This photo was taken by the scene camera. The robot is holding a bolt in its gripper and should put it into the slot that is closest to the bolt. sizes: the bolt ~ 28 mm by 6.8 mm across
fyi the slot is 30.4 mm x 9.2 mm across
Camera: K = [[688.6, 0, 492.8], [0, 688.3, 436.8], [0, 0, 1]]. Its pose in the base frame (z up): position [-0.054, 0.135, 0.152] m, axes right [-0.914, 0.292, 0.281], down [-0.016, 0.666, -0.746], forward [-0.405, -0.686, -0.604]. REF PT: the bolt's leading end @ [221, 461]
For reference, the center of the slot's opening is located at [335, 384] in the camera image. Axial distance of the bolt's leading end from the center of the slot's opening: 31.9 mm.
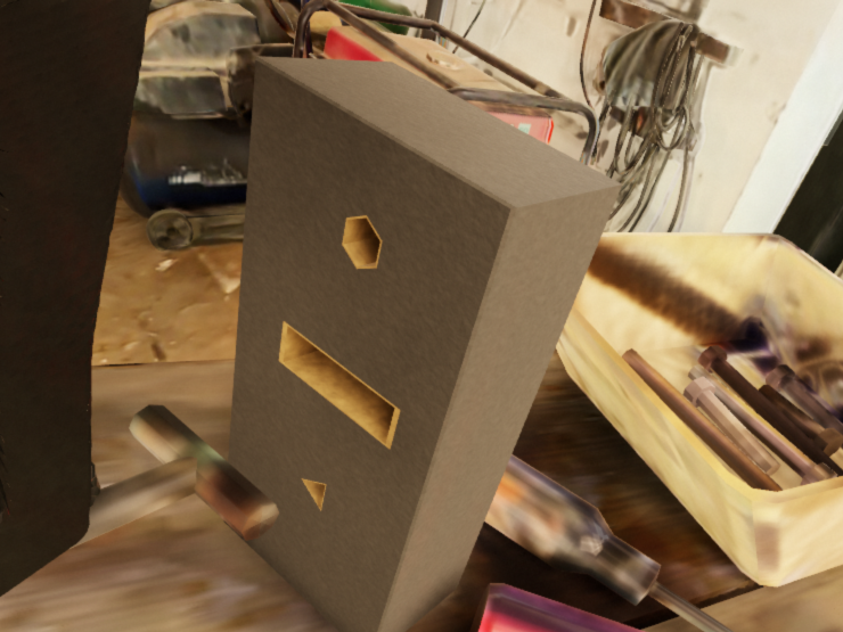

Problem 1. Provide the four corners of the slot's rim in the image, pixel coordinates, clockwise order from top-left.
[287, 325], [394, 407], [385, 444], [283, 362]
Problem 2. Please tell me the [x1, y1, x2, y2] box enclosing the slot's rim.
[283, 325, 394, 444]
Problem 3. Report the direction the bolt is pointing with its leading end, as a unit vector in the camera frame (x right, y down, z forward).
[0.58, -0.34, 0.74]
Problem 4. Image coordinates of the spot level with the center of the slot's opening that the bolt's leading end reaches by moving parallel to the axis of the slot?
[366, 396]
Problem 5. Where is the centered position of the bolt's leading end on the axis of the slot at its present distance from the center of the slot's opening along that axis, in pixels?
[190, 443]
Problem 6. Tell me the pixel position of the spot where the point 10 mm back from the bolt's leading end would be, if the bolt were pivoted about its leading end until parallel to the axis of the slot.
[162, 487]
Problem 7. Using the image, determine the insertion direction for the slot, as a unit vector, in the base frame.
[-0.82, -0.57, 0.00]
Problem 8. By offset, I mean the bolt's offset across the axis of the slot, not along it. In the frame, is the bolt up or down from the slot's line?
It's down from the line in the frame.
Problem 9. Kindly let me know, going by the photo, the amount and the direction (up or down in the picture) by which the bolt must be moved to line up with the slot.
Up, 4.6 mm
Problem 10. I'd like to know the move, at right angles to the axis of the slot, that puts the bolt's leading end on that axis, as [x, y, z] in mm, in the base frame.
[4.6, -6.6, -2.3]
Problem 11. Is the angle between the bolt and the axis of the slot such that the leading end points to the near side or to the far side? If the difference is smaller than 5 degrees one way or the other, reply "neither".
neither
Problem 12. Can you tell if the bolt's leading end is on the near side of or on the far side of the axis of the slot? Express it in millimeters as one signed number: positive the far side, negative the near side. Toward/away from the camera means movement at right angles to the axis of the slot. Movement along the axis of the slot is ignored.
-7.0
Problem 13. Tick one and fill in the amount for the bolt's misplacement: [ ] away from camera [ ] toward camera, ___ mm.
Toward camera, 7.0 mm
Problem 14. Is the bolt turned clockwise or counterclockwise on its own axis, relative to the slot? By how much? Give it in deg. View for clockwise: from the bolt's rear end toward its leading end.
1 degree counterclockwise
